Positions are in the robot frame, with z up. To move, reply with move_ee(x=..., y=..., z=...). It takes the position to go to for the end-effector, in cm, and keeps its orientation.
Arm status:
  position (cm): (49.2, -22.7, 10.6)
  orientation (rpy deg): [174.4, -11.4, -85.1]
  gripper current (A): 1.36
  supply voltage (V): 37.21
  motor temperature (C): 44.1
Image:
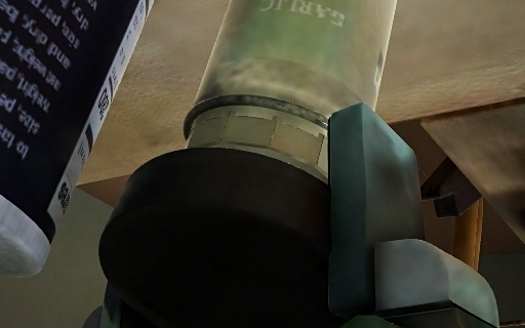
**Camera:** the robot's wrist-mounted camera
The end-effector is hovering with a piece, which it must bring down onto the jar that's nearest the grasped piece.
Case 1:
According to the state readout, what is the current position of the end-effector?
(49.2, -22.7, 10.6)
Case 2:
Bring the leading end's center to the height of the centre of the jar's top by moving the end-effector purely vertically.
move_ee(x=49.2, y=-22.7, z=8.1)
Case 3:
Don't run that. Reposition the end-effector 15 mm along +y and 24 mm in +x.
move_ee(x=51.6, y=-21.2, z=10.6)
